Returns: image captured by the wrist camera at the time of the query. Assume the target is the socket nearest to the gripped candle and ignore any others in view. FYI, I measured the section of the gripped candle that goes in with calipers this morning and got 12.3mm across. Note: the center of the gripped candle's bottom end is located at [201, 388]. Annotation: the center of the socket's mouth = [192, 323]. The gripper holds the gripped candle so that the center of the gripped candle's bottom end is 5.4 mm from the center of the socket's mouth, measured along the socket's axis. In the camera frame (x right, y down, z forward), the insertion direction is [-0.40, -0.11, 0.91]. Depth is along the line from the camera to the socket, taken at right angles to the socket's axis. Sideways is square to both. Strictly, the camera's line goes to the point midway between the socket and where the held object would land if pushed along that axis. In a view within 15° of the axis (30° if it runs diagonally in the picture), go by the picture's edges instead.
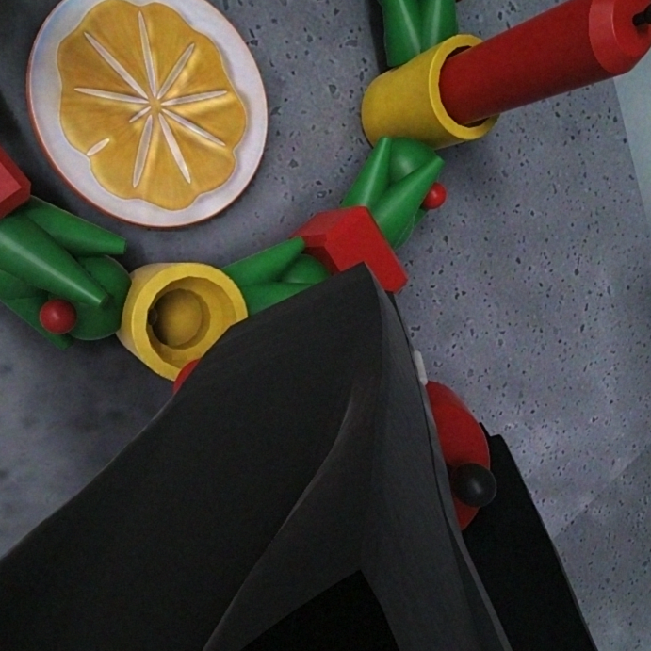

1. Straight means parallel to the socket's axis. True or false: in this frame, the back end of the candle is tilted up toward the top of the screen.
True
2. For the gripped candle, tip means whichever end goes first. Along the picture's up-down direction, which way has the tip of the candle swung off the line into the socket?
Downward
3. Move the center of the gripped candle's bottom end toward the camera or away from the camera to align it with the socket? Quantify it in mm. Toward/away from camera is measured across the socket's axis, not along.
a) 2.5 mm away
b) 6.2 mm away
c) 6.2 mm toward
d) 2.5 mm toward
c
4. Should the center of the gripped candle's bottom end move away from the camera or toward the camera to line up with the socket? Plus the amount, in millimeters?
Toward, 6.2 mm
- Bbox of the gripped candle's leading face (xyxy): [171, 357, 230, 420]
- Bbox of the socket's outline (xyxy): [146, 276, 236, 369]
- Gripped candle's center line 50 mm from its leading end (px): [365, 446]
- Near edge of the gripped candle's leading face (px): [174, 375]
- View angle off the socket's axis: 18°
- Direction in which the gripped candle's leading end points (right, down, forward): [-0.45, -0.02, 0.89]
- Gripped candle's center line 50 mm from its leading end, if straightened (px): [344, 490]
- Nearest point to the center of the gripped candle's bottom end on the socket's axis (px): [201, 326]
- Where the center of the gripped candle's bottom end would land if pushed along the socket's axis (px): [193, 383]
